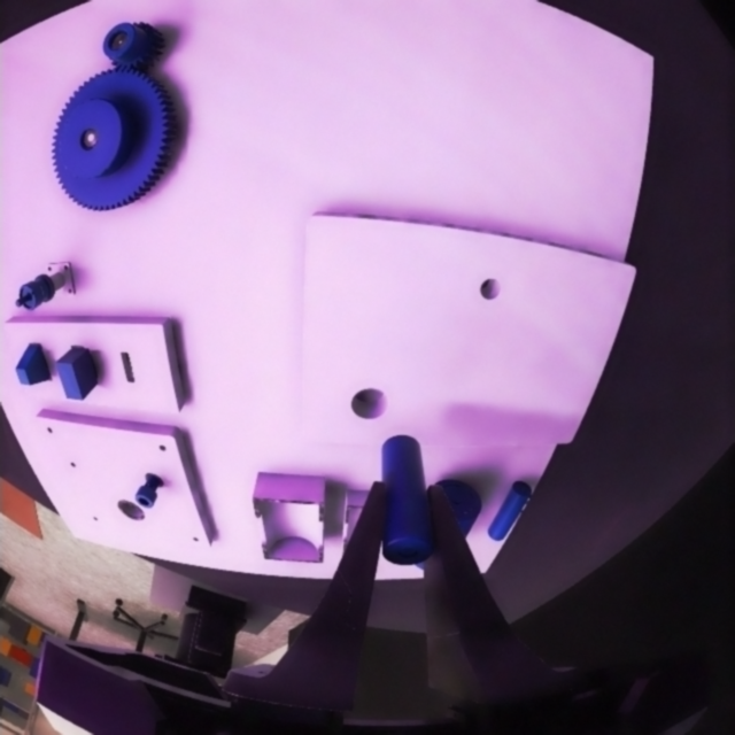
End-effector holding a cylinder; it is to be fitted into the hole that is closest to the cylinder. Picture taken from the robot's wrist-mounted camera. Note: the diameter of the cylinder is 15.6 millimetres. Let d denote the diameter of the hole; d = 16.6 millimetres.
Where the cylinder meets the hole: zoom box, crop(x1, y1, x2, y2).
crop(260, 300, 520, 560)
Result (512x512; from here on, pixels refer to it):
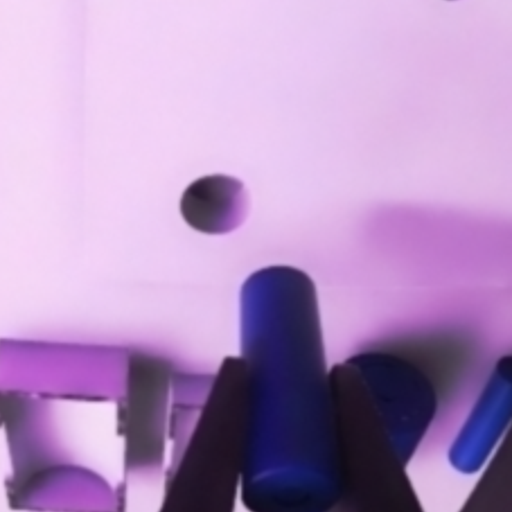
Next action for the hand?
Tilt the cylinder's rear end 4° right and 2° away from the camera, pivoting on its leading end. Shift the cylinder 10 mm left and 3 mm towards the camera. Then push it straight in.
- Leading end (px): [277, 294]
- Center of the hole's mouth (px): [217, 205]
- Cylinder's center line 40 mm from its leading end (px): [289, 452]
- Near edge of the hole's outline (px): [212, 175]
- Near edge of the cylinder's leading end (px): [274, 264]
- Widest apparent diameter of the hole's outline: 72 px
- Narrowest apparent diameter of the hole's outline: 59 px
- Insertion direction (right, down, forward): [-0.05, -0.50, 0.87]
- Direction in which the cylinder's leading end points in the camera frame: [0.02, -0.47, 0.88]
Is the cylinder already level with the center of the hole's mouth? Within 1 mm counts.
No
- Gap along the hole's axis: 29 mm
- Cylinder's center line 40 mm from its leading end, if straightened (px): [306, 456]
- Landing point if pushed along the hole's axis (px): [262, 210]
